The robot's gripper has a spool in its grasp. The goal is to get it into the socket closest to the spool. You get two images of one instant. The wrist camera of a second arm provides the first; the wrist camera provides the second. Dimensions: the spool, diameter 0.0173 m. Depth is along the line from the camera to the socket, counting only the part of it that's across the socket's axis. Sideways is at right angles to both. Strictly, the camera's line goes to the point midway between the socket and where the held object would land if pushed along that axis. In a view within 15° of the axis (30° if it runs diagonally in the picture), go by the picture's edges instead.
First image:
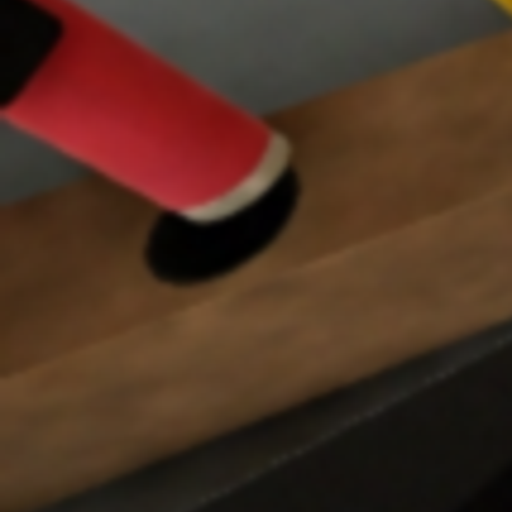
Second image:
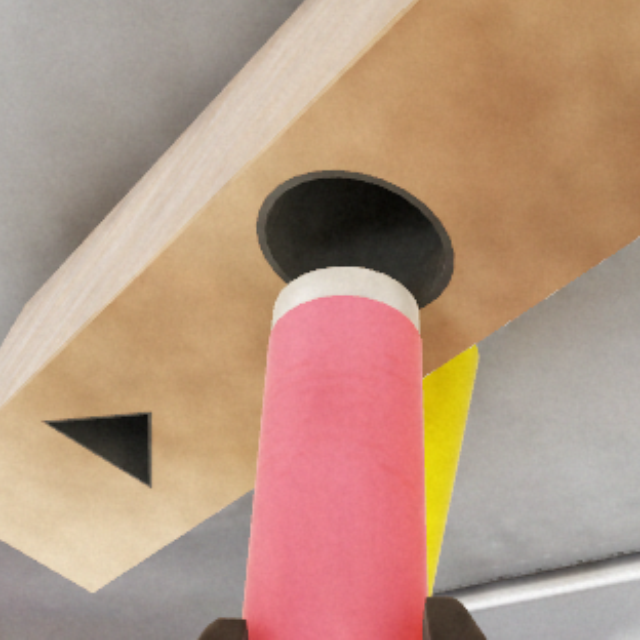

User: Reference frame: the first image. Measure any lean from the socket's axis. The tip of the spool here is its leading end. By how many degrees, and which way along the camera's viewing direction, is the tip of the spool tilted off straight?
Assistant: 12° toward the camera
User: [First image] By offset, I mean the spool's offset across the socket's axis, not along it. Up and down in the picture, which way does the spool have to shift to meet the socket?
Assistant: Down
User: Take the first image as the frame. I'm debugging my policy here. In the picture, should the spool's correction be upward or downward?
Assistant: Downward
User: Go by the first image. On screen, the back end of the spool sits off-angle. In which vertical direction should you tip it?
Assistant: Down
